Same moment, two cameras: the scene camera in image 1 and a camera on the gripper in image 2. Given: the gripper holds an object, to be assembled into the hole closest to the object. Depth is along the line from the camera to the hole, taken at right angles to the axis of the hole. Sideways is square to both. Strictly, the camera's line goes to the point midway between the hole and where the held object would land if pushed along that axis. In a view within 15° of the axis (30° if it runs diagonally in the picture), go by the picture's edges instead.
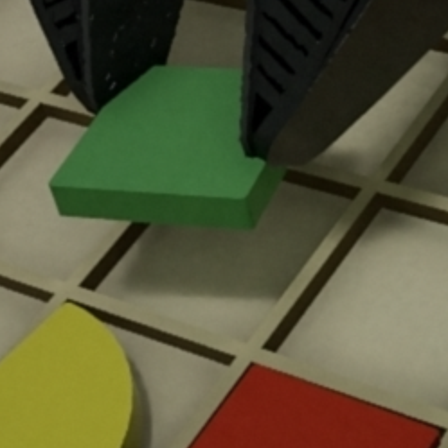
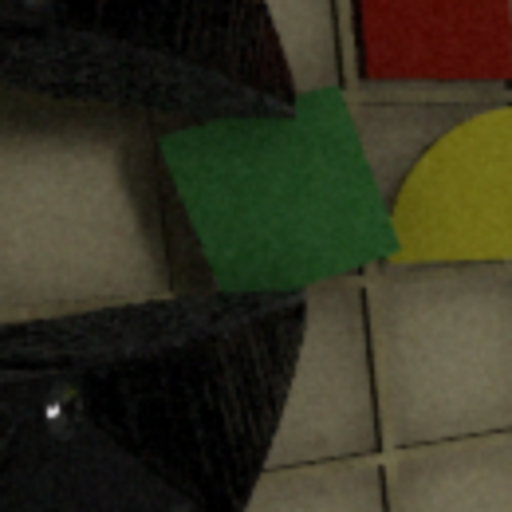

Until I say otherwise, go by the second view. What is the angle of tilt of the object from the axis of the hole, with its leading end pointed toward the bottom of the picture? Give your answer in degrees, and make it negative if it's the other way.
-1

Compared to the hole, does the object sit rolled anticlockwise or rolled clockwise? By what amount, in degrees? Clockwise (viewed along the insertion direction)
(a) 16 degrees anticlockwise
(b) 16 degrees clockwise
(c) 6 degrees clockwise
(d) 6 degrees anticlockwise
a

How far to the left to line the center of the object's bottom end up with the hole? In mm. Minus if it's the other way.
-2

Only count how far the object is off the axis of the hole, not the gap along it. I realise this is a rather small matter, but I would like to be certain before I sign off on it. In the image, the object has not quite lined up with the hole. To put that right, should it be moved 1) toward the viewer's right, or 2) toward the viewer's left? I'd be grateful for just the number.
1

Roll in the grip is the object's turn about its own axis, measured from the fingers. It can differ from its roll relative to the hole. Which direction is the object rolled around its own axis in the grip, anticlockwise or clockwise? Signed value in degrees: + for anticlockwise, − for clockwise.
+18

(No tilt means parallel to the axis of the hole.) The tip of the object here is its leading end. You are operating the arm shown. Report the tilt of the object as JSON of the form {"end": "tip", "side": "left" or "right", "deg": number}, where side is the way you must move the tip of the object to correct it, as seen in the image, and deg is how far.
{"end": "tip", "side": "left", "deg": 9}

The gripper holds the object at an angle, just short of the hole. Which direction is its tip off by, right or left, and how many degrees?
Right, 9 degrees

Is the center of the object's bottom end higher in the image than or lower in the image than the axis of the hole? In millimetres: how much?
Lower, 1 mm

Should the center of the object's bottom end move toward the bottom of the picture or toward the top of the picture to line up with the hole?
Up

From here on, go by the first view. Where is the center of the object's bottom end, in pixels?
(194, 157)

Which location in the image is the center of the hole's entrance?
(220, 237)

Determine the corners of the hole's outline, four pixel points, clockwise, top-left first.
(197, 142), (364, 188), (246, 345), (76, 286)

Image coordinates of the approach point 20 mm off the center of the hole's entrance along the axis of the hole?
(171, 129)

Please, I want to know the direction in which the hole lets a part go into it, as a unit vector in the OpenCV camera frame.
[0.22, 0.70, 0.67]

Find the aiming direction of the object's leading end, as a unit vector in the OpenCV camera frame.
[0.15, 0.80, 0.58]

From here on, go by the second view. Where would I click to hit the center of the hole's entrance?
(270, 194)

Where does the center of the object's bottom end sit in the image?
(280, 197)

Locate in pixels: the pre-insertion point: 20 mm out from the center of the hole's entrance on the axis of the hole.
(307, 190)

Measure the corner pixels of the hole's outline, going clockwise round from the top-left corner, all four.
(165, 105), (348, 103), (365, 275), (187, 291)

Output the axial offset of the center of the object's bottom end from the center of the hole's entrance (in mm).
13 mm

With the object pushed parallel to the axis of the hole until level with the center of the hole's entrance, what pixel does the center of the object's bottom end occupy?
(257, 199)

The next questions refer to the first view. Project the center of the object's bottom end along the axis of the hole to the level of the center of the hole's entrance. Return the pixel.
(224, 225)
